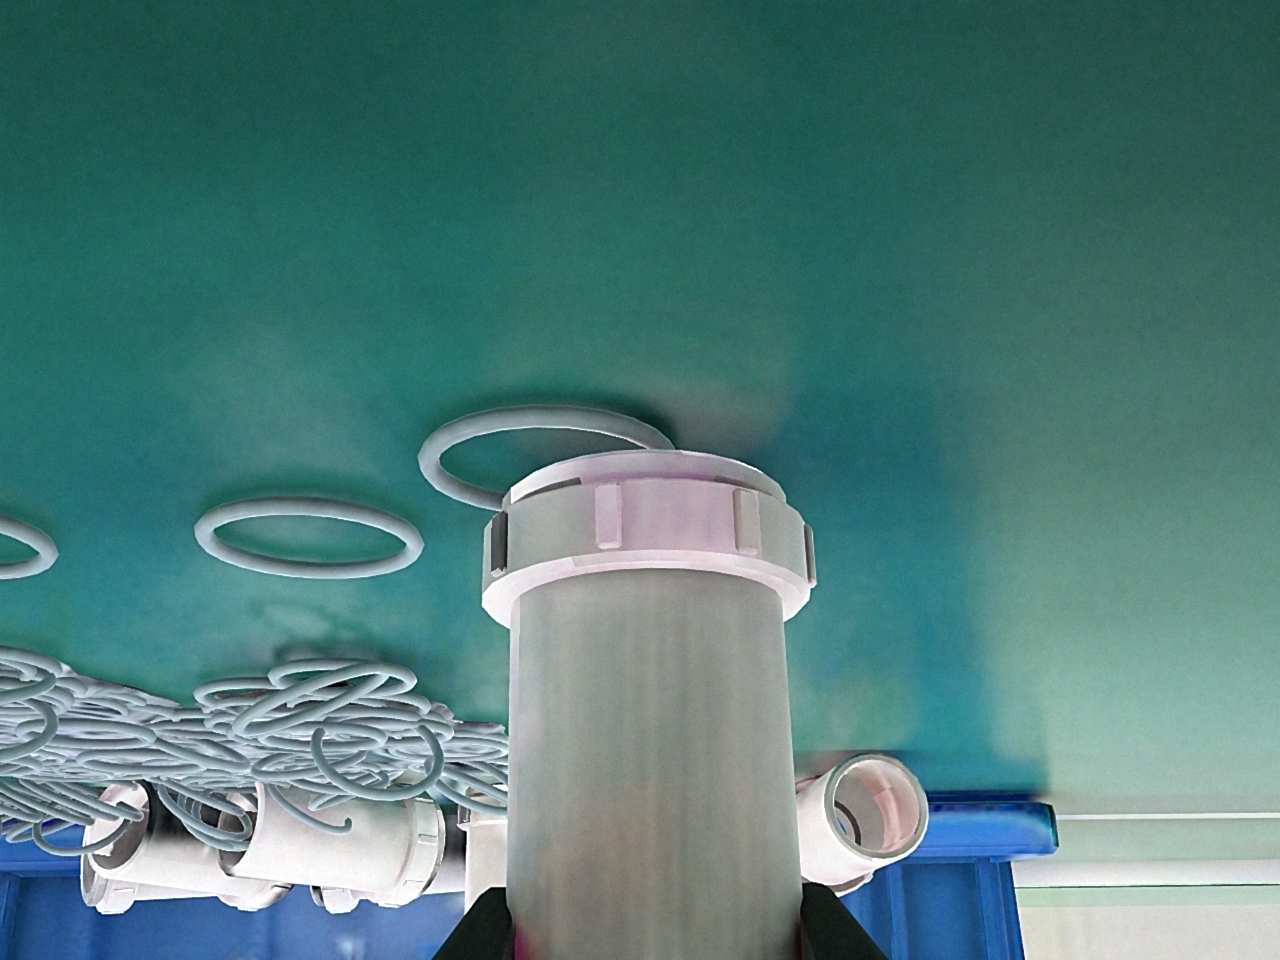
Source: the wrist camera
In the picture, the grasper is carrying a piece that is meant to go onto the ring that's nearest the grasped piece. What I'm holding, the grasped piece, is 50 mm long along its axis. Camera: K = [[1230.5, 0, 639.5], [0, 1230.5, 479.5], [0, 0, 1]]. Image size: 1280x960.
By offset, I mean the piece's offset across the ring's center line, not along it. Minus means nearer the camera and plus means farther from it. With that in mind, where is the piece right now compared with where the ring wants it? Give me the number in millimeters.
+2 mm

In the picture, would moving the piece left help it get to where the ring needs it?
Yes

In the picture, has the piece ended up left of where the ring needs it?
No
